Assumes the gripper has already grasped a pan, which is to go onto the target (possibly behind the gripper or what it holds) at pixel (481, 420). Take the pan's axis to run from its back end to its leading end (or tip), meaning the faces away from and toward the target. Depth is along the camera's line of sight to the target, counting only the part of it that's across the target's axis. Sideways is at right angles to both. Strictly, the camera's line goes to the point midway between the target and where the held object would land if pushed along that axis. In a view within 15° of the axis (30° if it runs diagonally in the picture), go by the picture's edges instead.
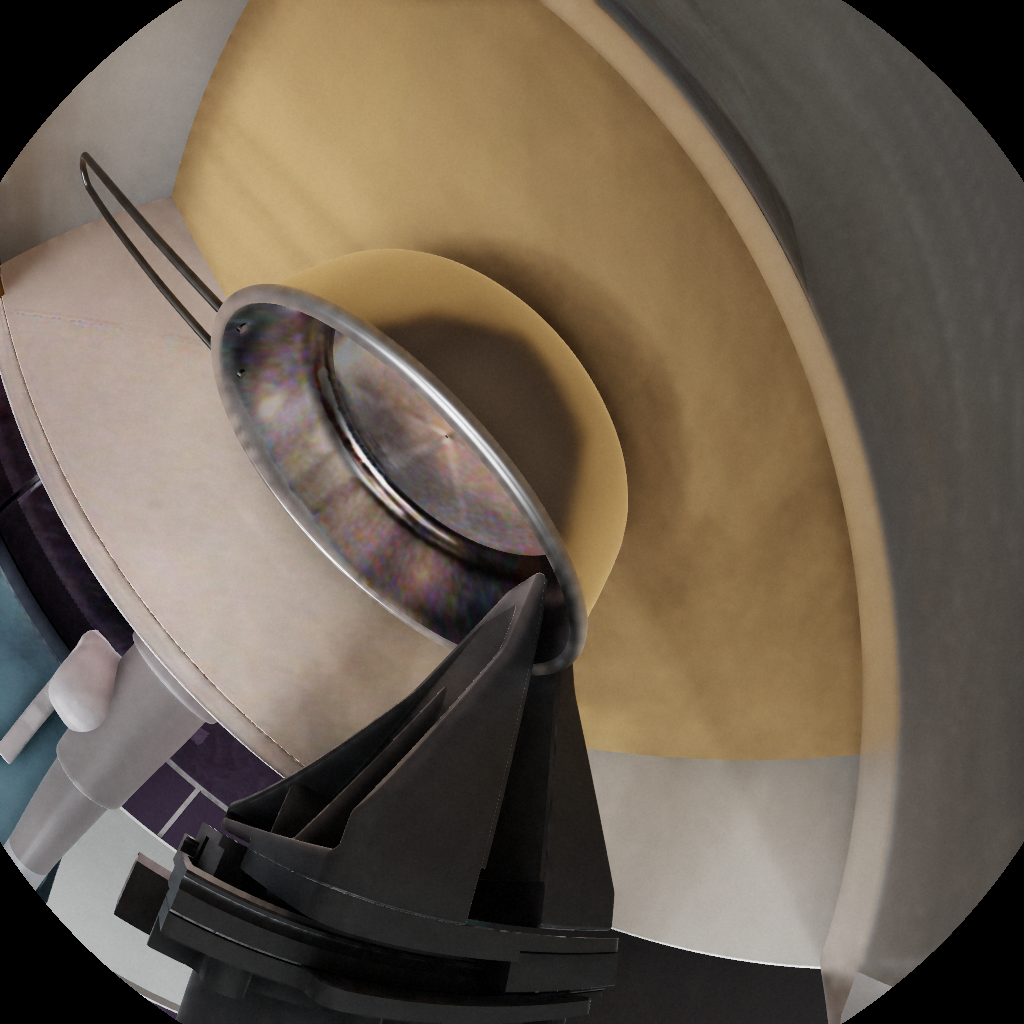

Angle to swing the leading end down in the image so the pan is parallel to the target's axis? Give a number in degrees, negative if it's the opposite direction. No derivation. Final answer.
4
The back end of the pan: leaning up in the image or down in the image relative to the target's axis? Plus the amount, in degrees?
4° down
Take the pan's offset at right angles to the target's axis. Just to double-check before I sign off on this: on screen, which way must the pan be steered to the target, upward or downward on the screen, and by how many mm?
Downward, 2 mm
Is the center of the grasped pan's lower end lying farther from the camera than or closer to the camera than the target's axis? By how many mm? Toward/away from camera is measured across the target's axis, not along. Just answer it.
0 mm
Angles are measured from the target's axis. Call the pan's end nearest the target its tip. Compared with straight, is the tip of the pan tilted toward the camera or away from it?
The tip is tilted 9° toward the camera.
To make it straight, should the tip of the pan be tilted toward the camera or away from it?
The tip should be tilted 9° away from the camera.
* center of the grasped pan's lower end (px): (448, 434)
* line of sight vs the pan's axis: 56°
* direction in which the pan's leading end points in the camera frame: [0.53, -0.66, 0.53]
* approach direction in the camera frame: [0.47, -0.57, 0.67]
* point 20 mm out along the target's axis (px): (435, 458)
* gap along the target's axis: 12 mm
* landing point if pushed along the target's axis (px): (475, 413)
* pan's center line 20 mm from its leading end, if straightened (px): (394, 478)
